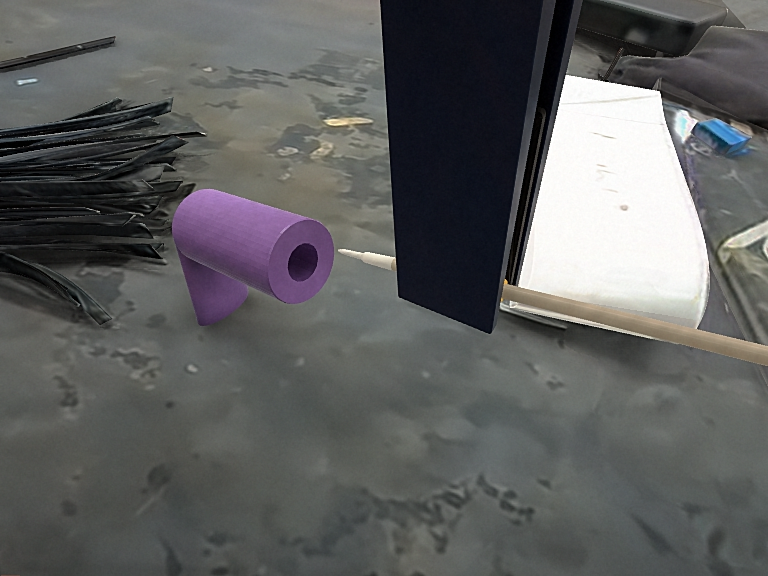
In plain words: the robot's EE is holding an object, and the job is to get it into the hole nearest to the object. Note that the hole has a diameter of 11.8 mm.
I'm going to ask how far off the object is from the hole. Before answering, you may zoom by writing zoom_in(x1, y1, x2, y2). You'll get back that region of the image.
zoom_in(250, 190, 400, 340)
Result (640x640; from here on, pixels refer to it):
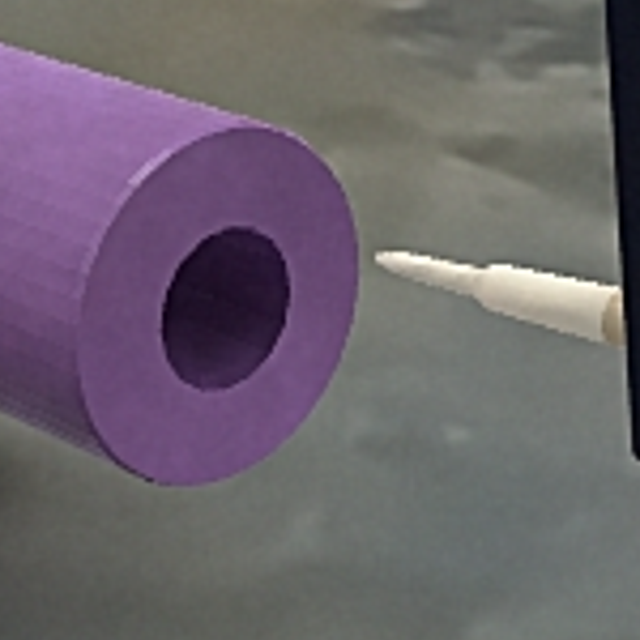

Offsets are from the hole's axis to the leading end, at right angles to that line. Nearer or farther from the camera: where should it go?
nearer

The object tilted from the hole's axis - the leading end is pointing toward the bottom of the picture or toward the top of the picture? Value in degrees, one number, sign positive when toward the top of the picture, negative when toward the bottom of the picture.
-4.2

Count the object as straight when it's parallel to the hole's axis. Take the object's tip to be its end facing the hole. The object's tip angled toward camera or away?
toward

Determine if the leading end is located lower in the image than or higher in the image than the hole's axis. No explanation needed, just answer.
higher

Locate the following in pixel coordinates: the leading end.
(377, 258)

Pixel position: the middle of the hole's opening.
(227, 309)

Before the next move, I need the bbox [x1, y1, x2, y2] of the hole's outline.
[161, 227, 289, 391]

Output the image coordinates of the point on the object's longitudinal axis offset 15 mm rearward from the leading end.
(554, 301)

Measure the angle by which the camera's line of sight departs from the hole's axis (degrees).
45.2 deg

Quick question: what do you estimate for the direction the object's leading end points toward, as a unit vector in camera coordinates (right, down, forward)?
[-0.84, -0.23, 0.50]

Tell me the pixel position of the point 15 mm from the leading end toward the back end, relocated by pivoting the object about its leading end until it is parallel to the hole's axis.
(538, 312)

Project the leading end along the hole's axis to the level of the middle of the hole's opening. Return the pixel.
(318, 238)
